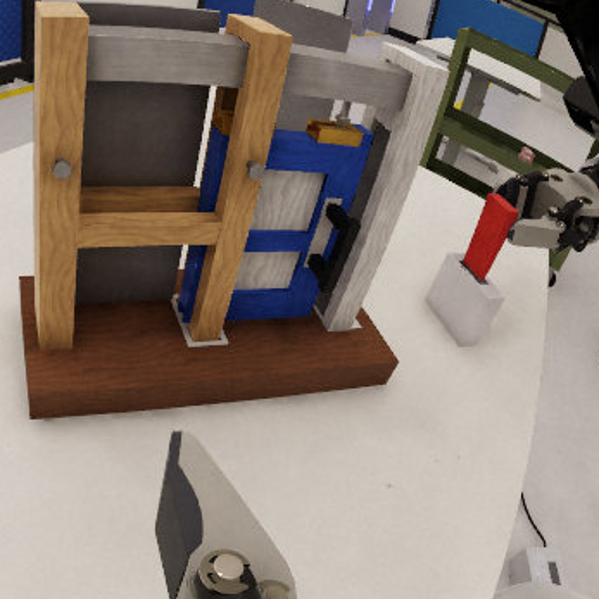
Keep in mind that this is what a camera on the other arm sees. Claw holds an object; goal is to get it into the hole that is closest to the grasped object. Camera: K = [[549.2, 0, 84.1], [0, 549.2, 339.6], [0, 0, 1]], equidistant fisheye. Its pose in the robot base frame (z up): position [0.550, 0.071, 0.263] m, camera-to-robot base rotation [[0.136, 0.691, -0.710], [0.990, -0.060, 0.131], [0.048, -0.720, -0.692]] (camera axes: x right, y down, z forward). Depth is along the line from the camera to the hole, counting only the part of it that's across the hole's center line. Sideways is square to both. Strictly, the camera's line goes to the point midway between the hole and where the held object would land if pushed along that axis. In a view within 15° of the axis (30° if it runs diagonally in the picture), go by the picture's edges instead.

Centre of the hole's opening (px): (474, 272)
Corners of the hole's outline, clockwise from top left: (458, 260), (469, 261), (490, 284), (479, 284)
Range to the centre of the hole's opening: 51.0 cm
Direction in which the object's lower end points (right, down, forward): [-0.02, 0.73, 0.69]
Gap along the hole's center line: 2 mm
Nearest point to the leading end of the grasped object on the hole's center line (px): (475, 270)
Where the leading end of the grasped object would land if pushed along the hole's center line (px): (472, 272)
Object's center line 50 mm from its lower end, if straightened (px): (497, 221)
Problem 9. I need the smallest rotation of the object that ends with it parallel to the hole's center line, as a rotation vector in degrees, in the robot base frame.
[-2, 1, 0]
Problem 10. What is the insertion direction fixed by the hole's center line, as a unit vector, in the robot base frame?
[0.00, 0.00, -1.00]
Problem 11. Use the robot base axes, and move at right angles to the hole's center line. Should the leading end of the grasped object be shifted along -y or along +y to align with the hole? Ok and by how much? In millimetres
Hard to tell from this view: probably between 1 mm +y and 11 mm +y. I'd look again from closer, or from another side.
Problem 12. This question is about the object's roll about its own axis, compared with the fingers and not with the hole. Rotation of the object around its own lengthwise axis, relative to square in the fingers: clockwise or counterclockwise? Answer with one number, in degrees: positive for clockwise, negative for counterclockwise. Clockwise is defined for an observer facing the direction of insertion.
1
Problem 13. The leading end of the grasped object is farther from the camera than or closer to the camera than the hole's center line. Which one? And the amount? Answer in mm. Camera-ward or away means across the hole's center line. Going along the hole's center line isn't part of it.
Can't tell exactly from this view: probably between 12 mm closer and 4 mm farther. I'd look again from closer, or from another side.
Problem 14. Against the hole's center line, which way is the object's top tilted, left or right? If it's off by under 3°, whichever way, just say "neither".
neither
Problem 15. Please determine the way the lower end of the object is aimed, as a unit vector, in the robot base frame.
[0.01, 0.03, -1.00]
